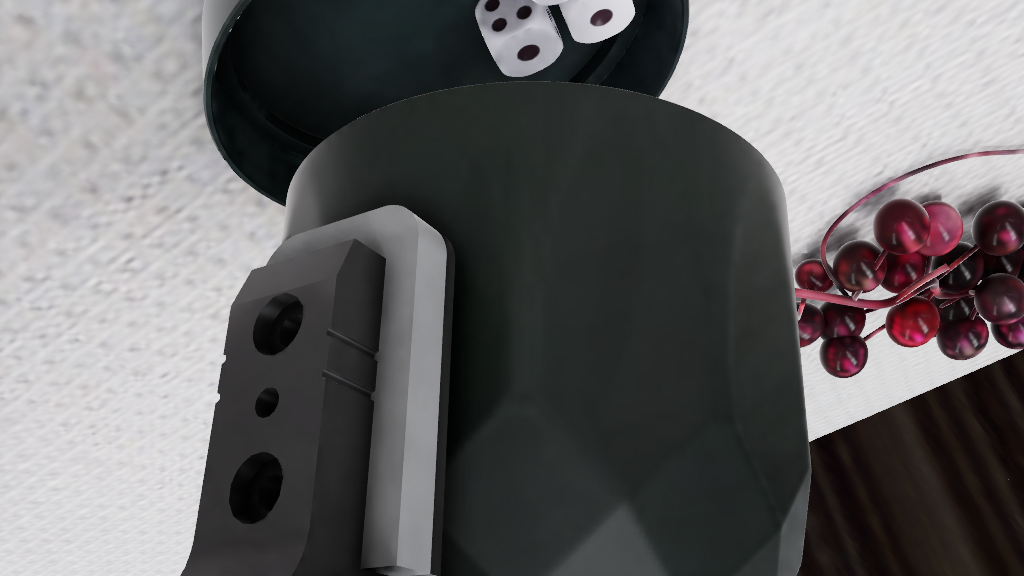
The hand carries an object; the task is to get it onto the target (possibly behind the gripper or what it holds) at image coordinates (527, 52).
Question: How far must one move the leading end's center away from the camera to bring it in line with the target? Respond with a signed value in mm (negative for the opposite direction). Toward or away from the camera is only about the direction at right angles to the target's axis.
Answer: 2.0
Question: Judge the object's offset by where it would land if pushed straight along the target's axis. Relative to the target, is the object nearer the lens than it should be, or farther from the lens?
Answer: Nearer
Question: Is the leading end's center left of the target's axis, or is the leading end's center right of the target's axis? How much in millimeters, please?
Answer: left, 8.6 mm
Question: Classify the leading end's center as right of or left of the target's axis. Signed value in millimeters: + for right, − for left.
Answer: -8.6
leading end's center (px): (534, 235)
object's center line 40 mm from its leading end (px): (532, 496)
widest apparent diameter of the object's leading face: 500 px
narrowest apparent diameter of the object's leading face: 252 px
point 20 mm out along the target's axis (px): (561, 145)
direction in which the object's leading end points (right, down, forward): [0.02, -0.90, 0.44]
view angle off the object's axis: 61 deg
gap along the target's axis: 35.0 mm
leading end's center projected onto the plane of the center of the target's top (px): (477, 63)
